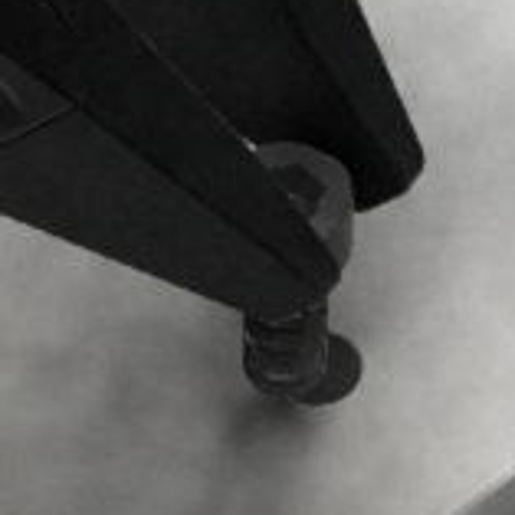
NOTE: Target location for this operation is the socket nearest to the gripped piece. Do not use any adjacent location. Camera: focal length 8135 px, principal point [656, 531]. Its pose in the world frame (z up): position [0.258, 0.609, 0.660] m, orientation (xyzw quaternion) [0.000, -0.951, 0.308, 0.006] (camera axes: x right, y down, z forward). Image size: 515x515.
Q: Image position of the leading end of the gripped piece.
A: [284, 365]
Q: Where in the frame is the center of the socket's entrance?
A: [316, 367]
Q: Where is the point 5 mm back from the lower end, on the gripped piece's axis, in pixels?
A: [285, 335]
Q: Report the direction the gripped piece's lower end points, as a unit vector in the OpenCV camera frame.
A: [-0.04, 0.56, 0.83]
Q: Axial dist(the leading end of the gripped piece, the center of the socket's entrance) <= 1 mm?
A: No
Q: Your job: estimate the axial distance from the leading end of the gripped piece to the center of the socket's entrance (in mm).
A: 3 mm
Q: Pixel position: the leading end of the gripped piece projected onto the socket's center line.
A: [315, 347]
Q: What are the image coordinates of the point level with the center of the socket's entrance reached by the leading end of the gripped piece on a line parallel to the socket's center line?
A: [285, 385]
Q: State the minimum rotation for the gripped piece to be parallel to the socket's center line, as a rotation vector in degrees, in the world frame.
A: [2, 2, 0]
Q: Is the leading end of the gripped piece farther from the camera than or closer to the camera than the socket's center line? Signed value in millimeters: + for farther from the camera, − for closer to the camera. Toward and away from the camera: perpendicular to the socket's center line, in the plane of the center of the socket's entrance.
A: -2
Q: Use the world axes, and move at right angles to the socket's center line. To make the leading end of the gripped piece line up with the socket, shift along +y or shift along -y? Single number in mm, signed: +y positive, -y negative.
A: -2
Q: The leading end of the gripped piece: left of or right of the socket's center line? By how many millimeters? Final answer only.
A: Left, 3 mm
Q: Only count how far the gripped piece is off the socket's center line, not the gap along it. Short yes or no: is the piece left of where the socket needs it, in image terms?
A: Yes
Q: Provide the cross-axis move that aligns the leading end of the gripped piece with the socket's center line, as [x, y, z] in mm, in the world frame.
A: [-2.9, -2.2, 0.0]
